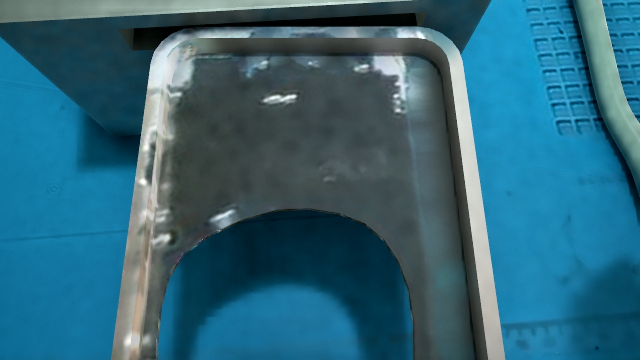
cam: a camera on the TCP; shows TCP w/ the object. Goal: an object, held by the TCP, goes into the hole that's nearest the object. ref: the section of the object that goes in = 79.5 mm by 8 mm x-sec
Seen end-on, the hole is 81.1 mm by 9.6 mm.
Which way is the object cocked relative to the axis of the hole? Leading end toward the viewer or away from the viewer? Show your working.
Leading end at (307, 36)
50 mm back along its center line: (308, 215)
If it were straight, that would be at (321, 216)
The difference has a component of 1.4 px toward the viewer
At about 0.94 px/mm, that's 1.4 / 0.94 = 1.5 mm
Its tail end leans asin(1.5 / 50) = 2° that way, so its leading end points away from the viewer
Answer: away

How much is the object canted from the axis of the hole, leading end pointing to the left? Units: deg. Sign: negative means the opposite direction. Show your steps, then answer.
Leading end at (307, 36)
50 mm back along its center line: (308, 215)
If it were straight, that would be at (321, 216)
The difference has a component of 12.6 px to the left
At about 4.24 px/mm, that's 12.6 / 4.24 = 3.0 mm
Its tail end leans asin(3.0 / 50) = 3° that way, so its leading end points to the right
Answer: -3

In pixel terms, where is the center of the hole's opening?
(275, 32)

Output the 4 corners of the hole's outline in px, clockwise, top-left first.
(117, 29), (426, 12), (418, 34), (132, 50)

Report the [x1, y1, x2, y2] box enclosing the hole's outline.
[117, 12, 426, 50]

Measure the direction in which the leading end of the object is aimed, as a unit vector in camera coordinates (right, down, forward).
[-0.01, -0.94, 0.33]

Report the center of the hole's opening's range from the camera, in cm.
12.5 cm

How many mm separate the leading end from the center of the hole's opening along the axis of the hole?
2.0 mm

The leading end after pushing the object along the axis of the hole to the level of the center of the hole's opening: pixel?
(307, 30)

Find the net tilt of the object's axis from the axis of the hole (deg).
4°

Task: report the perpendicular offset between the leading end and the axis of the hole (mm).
8.7 mm
